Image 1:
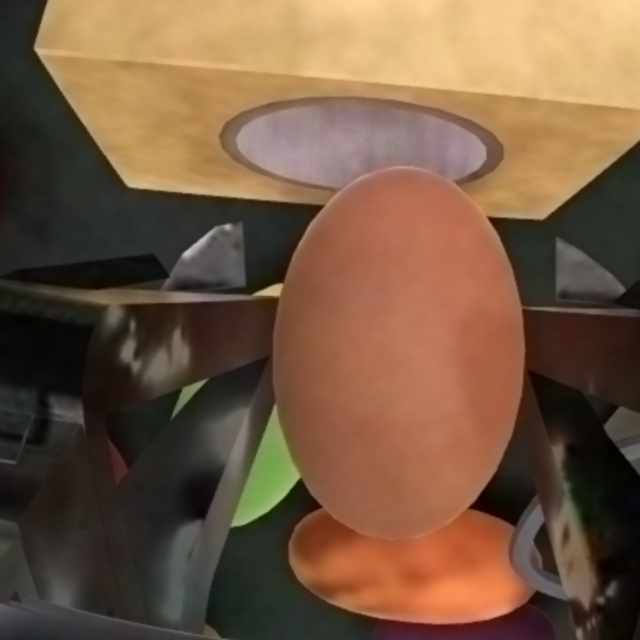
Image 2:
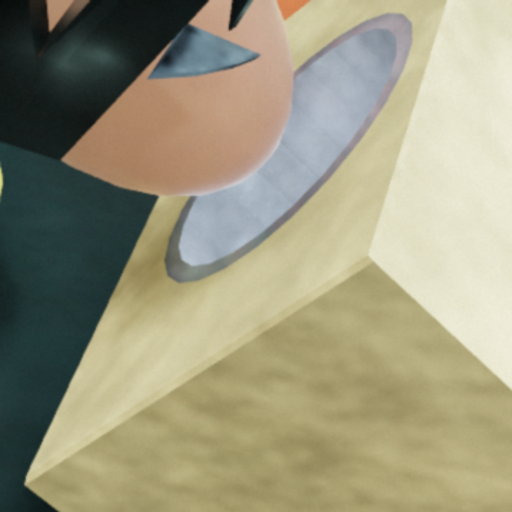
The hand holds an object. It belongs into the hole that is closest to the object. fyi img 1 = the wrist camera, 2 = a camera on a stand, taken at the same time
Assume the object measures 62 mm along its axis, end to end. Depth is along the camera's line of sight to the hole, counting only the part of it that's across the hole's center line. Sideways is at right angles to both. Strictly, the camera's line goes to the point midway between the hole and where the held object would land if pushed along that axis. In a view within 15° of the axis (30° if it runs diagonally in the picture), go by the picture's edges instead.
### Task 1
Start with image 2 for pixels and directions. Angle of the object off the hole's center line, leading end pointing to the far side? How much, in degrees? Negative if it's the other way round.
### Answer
1
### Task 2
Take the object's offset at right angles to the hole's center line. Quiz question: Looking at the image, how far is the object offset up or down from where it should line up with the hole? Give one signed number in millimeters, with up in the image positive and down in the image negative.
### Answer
-4 mm
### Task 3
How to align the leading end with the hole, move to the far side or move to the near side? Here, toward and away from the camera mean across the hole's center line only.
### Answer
far side
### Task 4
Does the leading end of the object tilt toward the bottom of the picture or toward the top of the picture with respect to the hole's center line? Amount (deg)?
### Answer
down, 3°
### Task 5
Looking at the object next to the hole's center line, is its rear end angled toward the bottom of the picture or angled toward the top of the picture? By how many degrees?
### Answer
up, 3°
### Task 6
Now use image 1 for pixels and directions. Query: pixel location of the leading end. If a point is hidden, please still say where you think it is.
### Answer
[406, 171]
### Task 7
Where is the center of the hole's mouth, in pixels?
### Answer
[361, 154]
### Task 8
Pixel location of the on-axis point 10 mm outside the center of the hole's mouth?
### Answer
[358, 209]
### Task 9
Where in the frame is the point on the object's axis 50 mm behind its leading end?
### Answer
[396, 466]
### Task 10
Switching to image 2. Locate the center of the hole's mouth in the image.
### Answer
[285, 144]
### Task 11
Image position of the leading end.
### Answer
[259, 163]
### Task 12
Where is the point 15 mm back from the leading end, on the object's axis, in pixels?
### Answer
[181, 82]
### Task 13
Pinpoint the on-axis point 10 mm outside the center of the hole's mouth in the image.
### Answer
[233, 95]
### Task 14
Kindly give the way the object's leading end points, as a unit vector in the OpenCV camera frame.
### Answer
[0.63, 0.66, 0.40]
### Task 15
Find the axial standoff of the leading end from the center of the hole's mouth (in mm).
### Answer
3 mm
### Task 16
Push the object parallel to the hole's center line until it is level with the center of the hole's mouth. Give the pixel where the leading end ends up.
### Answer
[274, 177]
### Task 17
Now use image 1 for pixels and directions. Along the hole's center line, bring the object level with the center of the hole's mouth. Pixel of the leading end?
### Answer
[406, 156]
